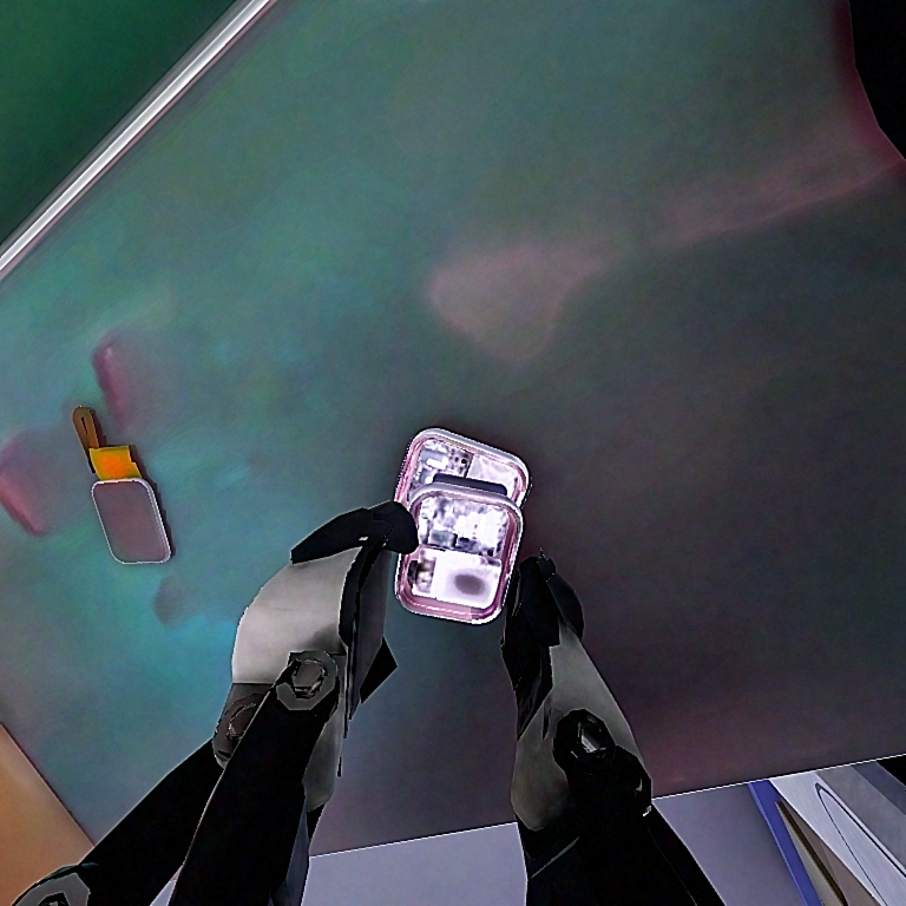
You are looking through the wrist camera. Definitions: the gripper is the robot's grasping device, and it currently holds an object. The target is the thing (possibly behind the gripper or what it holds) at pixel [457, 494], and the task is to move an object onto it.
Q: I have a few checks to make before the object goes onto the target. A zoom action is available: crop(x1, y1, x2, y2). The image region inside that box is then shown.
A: crop(250, 370, 640, 760)
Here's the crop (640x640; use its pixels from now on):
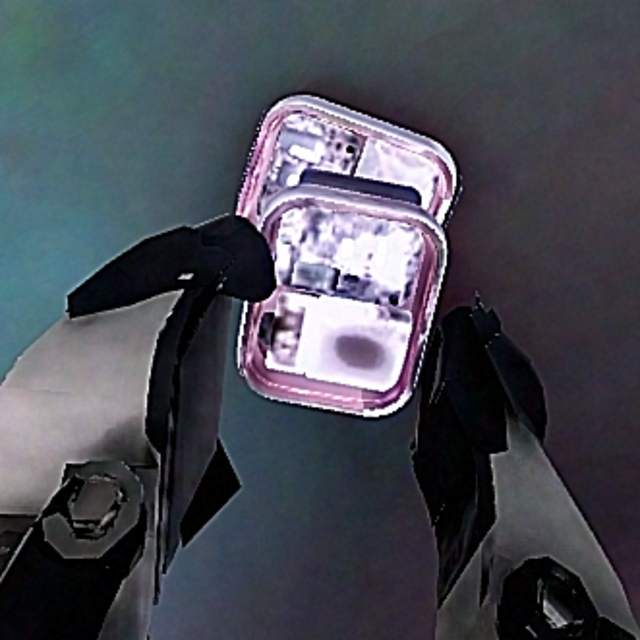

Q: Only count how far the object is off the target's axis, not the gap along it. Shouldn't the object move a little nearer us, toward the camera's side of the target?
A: Yes

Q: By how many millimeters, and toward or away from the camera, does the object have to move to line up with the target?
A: 15.8 mm toward the camera.

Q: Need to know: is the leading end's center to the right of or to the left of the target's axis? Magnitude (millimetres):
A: Right, 6.0 mm

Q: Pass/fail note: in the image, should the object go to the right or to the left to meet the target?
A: To the left

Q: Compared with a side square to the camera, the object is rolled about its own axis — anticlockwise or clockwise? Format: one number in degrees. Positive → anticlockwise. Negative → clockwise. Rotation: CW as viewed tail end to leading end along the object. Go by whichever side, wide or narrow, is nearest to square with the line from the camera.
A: -10

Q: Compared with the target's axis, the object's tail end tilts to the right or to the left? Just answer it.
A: Right

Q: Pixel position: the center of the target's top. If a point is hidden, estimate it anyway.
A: x=340, y=203

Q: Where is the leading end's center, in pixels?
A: x=339, y=282

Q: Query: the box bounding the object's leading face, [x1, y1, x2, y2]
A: [247, 161, 438, 392]

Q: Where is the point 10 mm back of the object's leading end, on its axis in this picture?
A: x=339, y=305

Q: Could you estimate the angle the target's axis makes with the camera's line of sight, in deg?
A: 20°

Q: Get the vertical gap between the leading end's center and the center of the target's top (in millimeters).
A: 4.0 mm

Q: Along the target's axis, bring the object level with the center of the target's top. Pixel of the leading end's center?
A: x=342, y=274

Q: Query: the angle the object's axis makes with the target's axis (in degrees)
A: 8°
